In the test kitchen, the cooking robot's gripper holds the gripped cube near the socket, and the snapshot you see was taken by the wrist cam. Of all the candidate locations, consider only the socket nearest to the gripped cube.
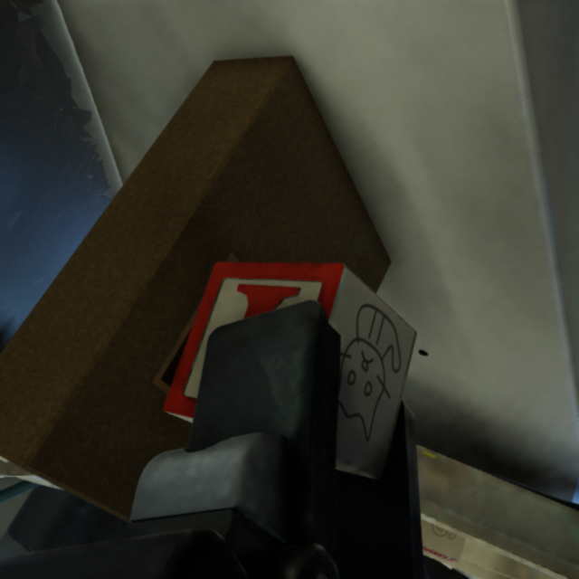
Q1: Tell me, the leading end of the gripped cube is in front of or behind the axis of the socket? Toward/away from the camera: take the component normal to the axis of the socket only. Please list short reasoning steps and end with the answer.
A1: Leading end at (237, 360), socket at (231, 353)
Gap along the axis ≈ 15.6 mm
Pushed straight in, it lands at (182, 344)
Its miss has a component of 48.7 px toward the viewer
Scale that way ≈ 2.92 px/mm
Offset = 48.7 / 2.92 = 16.7 mm
Answer: in front

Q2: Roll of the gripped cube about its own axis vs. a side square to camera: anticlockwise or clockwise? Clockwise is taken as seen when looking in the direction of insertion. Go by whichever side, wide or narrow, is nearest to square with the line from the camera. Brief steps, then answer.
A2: Across its leading end, its midline runs from (214, 432) to (259, 293)
Square to the camera, that would run from (226, 435) to (248, 288)
So it's rolled about 14° clockwise
Answer: clockwise

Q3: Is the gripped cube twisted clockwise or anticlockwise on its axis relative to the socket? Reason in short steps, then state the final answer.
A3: Across its leading end, its midline runs from (214, 432) to (259, 293)
Matched to the socket, that would run from (206, 427) to (266, 300)
So it's rolled about 10° anticlockwise
Answer: anticlockwise

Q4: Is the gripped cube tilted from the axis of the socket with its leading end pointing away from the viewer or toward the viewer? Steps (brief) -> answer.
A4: If it were straight, the gripped cube would be seen about 52° from end-on
It's seen about 48° from end-on
Its rear end leans 52 - 48 = 4° toward the viewer, so its leading end points away from the viewer
Answer: away

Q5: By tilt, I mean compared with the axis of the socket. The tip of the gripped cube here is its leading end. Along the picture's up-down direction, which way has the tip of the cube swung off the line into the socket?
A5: Downward

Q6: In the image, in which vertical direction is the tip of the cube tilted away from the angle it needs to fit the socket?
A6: Down
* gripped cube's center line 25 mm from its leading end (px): (342, 375)
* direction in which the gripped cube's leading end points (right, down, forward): [-0.79, -0.03, 0.61]
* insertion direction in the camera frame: [-0.80, -0.16, 0.57]
